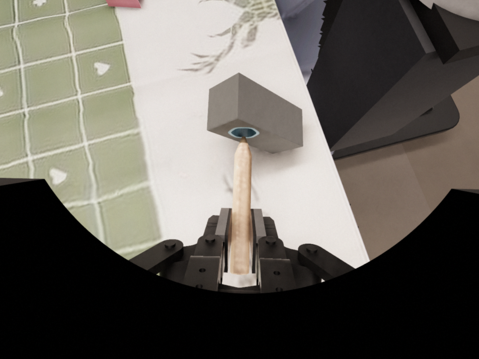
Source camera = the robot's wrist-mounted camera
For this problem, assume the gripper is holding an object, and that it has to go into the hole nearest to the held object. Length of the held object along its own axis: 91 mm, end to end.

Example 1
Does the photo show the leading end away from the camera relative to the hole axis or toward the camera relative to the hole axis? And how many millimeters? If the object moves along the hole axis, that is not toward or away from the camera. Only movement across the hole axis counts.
3 mm away

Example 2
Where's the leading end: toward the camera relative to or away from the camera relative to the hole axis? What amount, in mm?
3 mm away
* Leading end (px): (243, 137)
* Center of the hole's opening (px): (243, 132)
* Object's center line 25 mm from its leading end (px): (242, 171)
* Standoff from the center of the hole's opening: 2 mm
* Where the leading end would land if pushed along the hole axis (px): (243, 134)
